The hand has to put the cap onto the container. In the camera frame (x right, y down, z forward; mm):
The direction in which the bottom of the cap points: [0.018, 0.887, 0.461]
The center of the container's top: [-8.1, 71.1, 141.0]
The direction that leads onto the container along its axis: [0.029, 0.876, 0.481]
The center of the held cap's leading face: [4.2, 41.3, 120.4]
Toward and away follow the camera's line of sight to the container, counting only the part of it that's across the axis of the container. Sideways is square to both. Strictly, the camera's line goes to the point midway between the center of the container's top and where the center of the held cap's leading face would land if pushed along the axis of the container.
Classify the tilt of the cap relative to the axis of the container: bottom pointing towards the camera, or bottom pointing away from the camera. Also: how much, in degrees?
towards, 1°
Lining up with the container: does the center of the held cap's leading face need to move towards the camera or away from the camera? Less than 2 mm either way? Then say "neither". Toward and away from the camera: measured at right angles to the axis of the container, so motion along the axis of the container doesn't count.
away
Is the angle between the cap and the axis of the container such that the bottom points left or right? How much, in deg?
left, 1°
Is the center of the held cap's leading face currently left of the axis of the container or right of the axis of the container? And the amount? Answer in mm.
right, 13 mm
